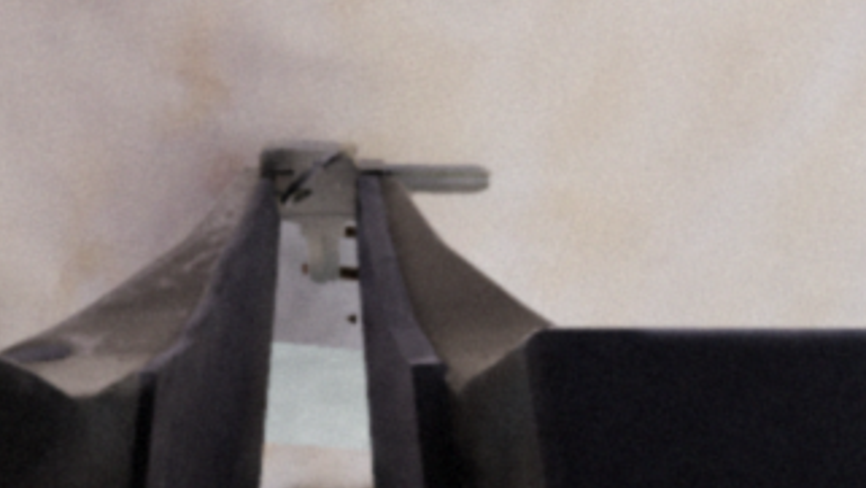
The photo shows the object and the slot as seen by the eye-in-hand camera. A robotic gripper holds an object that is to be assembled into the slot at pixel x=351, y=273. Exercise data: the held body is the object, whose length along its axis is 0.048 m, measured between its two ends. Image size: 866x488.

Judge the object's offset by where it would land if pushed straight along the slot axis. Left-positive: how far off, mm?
4.8 mm

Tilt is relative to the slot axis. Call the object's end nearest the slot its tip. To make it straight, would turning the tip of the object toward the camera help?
Yes

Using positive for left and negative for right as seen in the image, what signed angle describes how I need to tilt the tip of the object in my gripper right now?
9°

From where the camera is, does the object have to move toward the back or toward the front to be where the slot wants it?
back

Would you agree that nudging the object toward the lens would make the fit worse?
Yes
